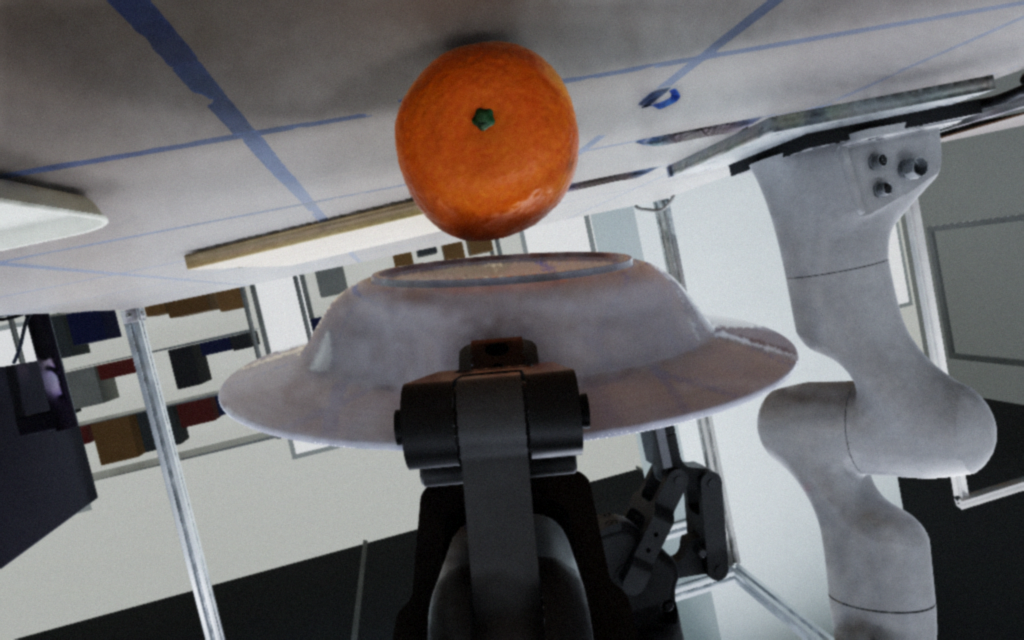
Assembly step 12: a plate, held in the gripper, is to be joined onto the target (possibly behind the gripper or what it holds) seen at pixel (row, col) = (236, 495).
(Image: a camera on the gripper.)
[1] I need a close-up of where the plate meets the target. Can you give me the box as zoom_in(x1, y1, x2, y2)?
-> zoom_in(310, 70, 670, 430)
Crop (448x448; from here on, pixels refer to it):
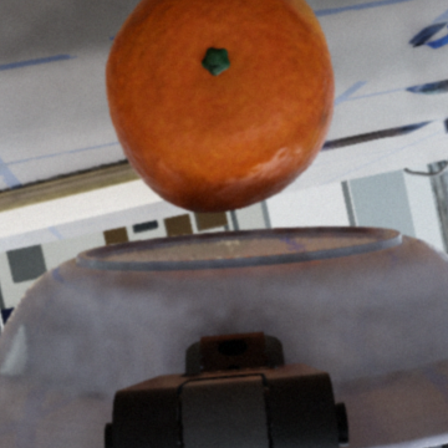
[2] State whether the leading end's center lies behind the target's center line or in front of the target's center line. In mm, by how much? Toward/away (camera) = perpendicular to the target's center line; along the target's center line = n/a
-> Can't tell exactly from this view: somewhere between 30.0 mm in front and 0.0 mm. I'd look again from closer, or from another side.
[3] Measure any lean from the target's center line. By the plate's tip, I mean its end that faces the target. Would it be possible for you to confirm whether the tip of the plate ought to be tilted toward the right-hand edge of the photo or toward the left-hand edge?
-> It ought to be tilted toward the left-hand edge.
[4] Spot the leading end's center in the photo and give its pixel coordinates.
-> [238, 241]
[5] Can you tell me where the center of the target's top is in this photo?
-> [230, 207]
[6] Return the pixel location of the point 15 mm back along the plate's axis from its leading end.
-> [242, 287]
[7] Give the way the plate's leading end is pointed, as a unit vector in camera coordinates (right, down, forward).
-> [-0.07, -0.98, -0.17]
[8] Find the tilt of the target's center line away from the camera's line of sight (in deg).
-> 87 degrees
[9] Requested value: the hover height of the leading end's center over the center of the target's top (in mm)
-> 11.6 mm
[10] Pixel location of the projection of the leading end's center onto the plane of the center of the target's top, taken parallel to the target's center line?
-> [231, 206]
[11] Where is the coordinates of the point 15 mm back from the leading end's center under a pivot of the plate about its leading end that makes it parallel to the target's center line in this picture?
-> [248, 286]
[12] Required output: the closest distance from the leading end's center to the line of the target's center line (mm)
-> 4.9 mm
